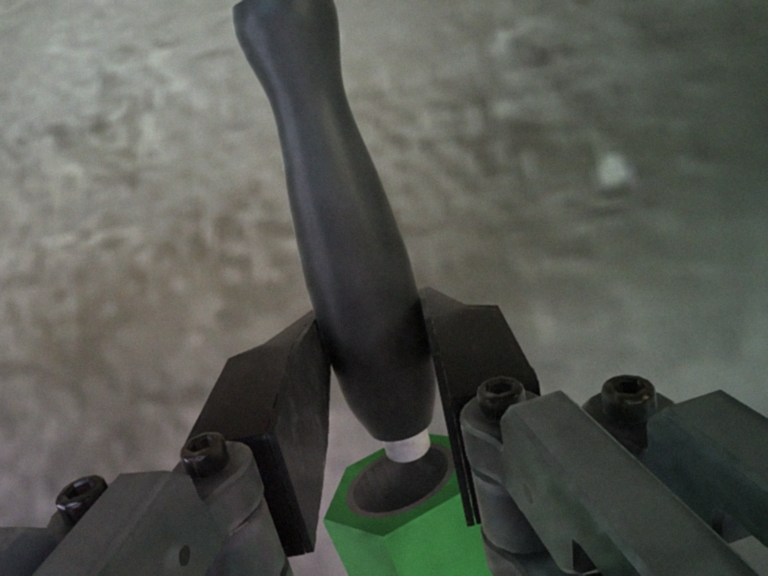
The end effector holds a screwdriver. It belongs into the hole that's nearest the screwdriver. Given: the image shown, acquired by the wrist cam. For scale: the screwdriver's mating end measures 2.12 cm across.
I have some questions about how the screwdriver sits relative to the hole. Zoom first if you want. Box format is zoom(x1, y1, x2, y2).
zoom(130, 146, 560, 576)
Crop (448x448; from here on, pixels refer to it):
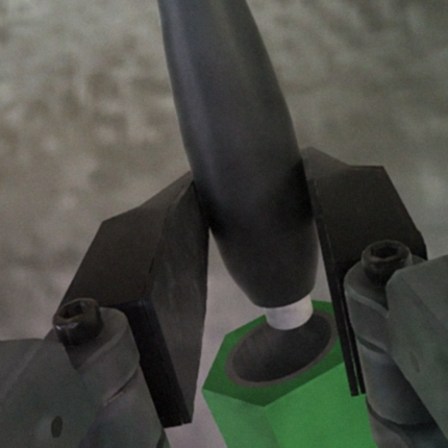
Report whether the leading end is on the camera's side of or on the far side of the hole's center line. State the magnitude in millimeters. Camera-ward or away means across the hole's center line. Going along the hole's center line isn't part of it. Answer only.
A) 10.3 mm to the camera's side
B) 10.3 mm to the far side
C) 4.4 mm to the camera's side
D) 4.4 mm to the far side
D
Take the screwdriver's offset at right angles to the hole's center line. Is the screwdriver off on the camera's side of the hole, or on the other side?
the other side
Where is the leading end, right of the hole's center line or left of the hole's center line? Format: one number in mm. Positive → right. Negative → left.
4.3
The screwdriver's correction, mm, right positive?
-4.3 mm
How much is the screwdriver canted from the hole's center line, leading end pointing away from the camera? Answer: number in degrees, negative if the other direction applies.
6.5
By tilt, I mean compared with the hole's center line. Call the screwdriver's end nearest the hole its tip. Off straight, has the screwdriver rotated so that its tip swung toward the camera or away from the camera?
Away from the camera
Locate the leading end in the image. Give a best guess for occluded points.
(290,316)
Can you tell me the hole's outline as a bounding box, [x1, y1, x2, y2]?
[232, 313, 331, 381]
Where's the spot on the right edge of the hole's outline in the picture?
(329,323)
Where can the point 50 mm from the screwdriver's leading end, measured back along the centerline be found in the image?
(228,100)
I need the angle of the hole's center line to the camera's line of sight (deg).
60.1°
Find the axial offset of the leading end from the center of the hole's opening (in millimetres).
3.0 mm
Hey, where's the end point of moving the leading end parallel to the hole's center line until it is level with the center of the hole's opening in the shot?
(295,327)
